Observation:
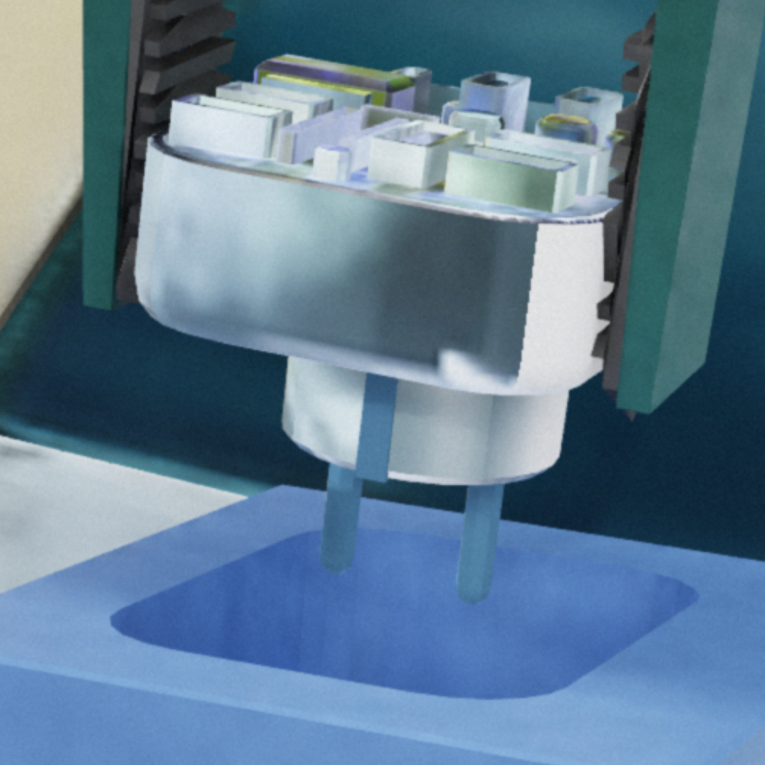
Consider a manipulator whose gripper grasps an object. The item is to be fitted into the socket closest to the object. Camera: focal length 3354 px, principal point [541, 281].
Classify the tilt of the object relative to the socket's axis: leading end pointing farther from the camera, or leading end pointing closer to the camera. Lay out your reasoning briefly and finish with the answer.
If it were straight, the object would be seen about 77° from end-on
It's seen about 72° from end-on
Its rear end leans 77 - 72 = 5° closer to the camera, so its leading end points farther from the camera
=> Farther
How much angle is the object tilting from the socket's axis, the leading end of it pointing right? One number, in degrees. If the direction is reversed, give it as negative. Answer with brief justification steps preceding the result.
Leading end at [402, 586]
50 mm back along its center line: [448, 211]
If it were straight, that would be at [435, 205]
The difference has a component of 13.0 px right
At about 7.86 px/mm, that's 13.0 / 7.86 = 1.7 mm
Its rear end leans asin(1.7 / 50) = 2° that way, so its leading end points left
=> -2
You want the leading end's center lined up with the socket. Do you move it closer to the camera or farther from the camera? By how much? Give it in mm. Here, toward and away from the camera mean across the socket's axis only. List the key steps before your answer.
Leading end at [402, 586], socket at [418, 605]
Gap along the axis ≈ 0.9 mm
Pushed straight in, it lands at [402, 593]
Its miss has a component of 11.0 px farther from the camera
Scale that way ≈ 1.78 px/mm
Offset = 11.0 / 1.78 = 6.2 mm
=> 6.2 mm closer
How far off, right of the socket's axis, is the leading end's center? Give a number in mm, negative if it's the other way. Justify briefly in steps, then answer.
Leading end at [402, 586], socket at [418, 605]
Gap along the axis ≈ 0.9 mm
Pushed straight in, it lands at [402, 593]
Its miss has a component of 18.0 px left
Scale that way ≈ 7.76 px/mm
Offset = 18.0 / 7.76 = 2.3 mm
=> -2.3
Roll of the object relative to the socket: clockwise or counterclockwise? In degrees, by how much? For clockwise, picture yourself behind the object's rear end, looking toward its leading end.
2 deg counterclockwise
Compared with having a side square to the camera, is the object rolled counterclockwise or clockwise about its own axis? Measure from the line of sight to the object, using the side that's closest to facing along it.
Clockwise
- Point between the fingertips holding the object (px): [395, 326]
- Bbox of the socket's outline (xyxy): [68, 519, 724, 713]
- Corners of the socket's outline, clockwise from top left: [68, 631], [331, 519], [724, 583], [527, 713]
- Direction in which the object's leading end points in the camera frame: [-0.12, 0.97, 0.21]
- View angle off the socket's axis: 77 deg
